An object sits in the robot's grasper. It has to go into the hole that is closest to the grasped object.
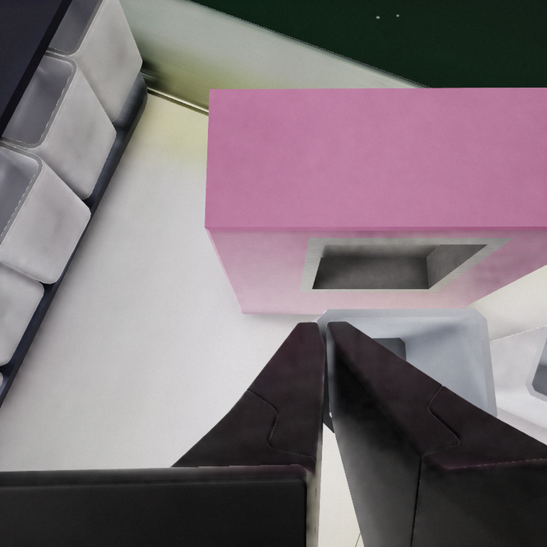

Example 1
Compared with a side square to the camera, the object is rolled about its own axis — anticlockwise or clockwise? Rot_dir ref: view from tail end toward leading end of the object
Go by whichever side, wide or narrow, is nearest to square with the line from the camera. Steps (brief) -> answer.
Across its leading end, its midline runs from (303, 323) to (436, 322)
Square to the camera, that would run from (303, 325) to (441, 319)
So it's rolled about 16° clockwise
Answer: clockwise
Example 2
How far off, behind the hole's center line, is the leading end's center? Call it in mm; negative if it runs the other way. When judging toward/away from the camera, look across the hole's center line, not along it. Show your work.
Leading end at (370, 322), hole at (385, 270)
Gap along the axis ≈ 15.6 mm
Pushed straight in, it lands at (368, 263)
Its miss has a component of 8.1 px toward the viewer
Scale that way ≈ 0.93 px/mm
Offset = 8.1 / 0.93 = 8.7 mm
Answer: -8.7
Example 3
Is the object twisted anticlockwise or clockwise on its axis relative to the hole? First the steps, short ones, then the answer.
Across its leading end, its midline runs from (303, 323) to (436, 322)
Matched to the hole, that would run from (302, 324) to (439, 321)
So it's rolled about 6° clockwise
Answer: clockwise
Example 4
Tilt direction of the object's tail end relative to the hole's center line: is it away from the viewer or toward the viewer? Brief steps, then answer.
If it were straight, the object would be seen about 82° from end-on
It's seen about 83° from end-on
Its tail end leans 83 - 82 = 1° away from the viewer, so its leading end points toward the viewer
Answer: away
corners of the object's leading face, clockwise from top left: (290, 333), (320, 309), (481, 308), (404, 332)
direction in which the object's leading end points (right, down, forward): [-0.02, -0.98, 0.22]
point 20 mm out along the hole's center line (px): (388, 343)
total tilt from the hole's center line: 2°
